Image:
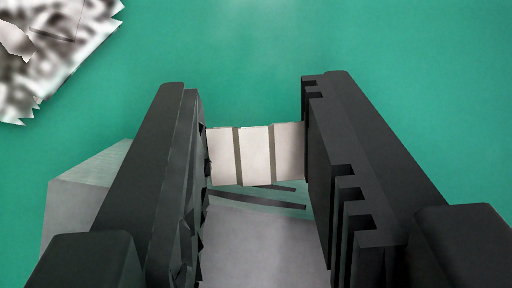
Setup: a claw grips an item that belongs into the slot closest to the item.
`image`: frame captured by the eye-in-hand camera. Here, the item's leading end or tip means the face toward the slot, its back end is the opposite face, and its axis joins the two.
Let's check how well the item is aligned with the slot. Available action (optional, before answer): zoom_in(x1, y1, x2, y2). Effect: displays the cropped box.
zoom_in(170, 60, 380, 270)
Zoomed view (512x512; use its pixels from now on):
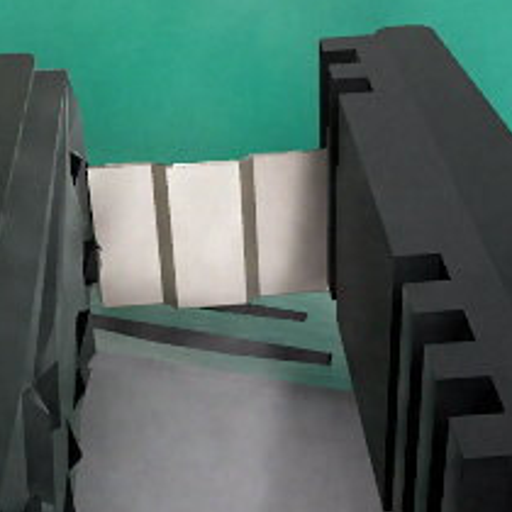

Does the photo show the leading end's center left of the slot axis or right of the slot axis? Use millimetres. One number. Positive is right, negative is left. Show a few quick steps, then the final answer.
Leading end at (222, 295), slot at (204, 341)
Gap along the axis ≈ 3.5 mm
Pushed straight in, it lands at (213, 343)
Its miss has a component of 8.9 px right
Scale that way ≈ 14.55 px/mm
Offset = 8.9 / 14.55 = 0.6 mm
Answer: 0.6

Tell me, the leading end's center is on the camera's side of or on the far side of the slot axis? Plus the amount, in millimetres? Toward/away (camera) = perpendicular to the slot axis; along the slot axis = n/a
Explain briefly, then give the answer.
Leading end at (222, 295), slot at (204, 341)
Gap along the axis ≈ 3.5 mm
Pushed straight in, it lands at (213, 343)
Its miss has a component of 1.1 px towards the camera
Scale that way ≈ 3.8 px/mm
Offset = 1.1 / 3.8 = 0.3 mm
Answer: Camera's side, 0.3 mm

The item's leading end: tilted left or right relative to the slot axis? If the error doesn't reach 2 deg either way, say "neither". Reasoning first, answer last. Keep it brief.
Leading end at (222, 295)
10 mm back along its center line: (213, 158)
If it were straight, that would be at (249, 151)
The difference has a component of 34.0 px left
At about 15.23 px/mm, that's 34.0 / 15.23 = 2.2 mm
Its back end leans asin(2.2 / 10) = 13° that way, so its leading end points right
Answer: Right

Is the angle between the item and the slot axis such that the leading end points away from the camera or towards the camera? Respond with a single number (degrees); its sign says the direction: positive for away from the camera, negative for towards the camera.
17

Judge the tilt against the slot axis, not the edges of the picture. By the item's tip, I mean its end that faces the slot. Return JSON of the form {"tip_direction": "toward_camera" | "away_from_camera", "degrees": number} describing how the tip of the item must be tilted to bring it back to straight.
{"tip_direction": "toward_camera", "degrees": 17}
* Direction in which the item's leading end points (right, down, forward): [0.06, 0.91, 0.40]
